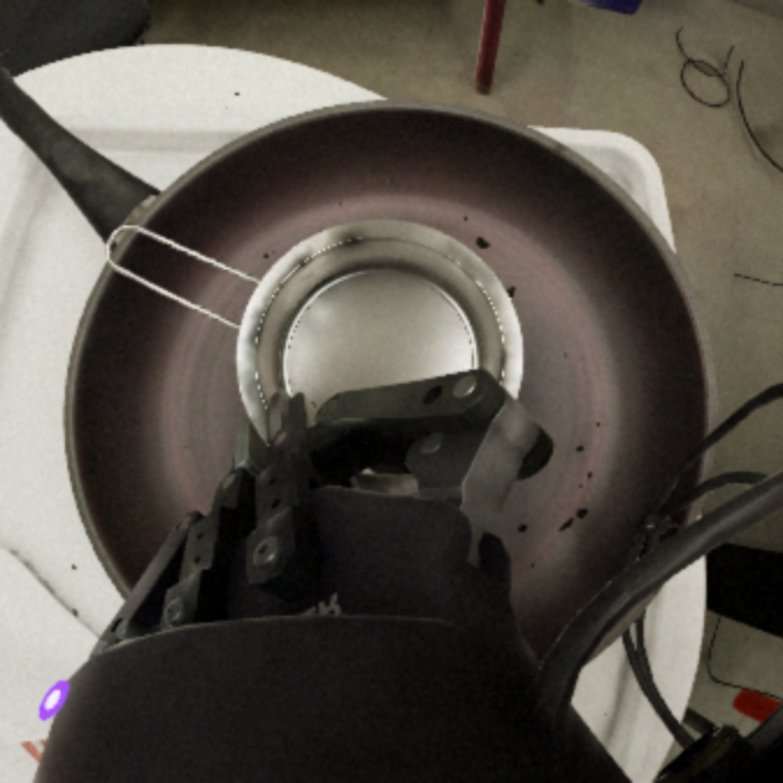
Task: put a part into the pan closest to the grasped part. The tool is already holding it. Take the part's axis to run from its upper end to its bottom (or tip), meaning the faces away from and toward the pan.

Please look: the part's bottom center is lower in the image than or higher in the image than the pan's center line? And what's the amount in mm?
14.5 mm higher

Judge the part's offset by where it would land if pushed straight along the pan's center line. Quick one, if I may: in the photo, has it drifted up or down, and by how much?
Up, 14.5 mm
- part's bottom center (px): (380, 361)
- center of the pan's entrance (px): (385, 400)
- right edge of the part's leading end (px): (482, 356)
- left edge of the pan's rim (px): (74, 379)
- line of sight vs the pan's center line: 5 degrees

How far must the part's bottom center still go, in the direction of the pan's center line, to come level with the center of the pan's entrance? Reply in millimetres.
Unclear from nearly end-on: probably 2 to 24 mm. A look from the side would settle it.
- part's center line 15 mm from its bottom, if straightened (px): (378, 355)
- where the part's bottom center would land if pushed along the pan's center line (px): (381, 366)
